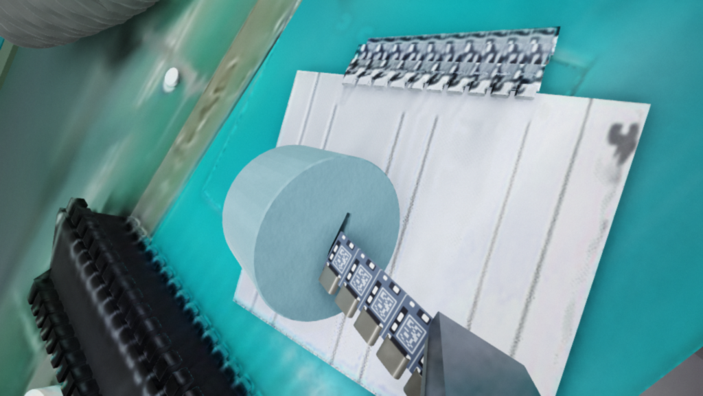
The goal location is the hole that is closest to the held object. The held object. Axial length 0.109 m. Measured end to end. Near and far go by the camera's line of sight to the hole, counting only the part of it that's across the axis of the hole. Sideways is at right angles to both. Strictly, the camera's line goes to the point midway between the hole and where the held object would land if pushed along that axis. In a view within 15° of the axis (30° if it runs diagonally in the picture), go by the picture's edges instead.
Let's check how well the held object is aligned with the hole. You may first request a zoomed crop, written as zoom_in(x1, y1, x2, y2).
zoom_in(230, 110, 460, 340)
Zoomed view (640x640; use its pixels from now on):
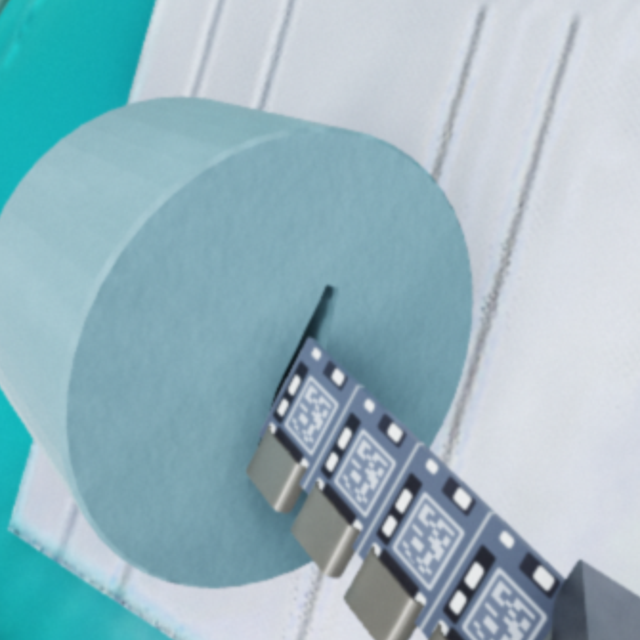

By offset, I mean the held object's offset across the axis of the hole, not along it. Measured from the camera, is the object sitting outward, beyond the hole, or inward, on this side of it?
Inward

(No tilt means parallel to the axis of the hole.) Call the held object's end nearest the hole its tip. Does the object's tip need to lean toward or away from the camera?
It needs to lean away from the camera.
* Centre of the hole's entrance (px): (305, 368)
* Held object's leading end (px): (277, 400)
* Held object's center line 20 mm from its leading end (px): (372, 503)
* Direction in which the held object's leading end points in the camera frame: [-0.59, -0.44, 0.68]
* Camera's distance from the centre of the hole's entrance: 10.6 cm
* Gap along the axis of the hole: 0.19 cm
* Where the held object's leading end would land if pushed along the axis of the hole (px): (270, 395)
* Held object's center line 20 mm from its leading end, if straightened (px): (373, 473)
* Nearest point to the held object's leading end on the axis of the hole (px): (313, 374)
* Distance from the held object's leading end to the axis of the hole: 0.60 cm
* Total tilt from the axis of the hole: 12°
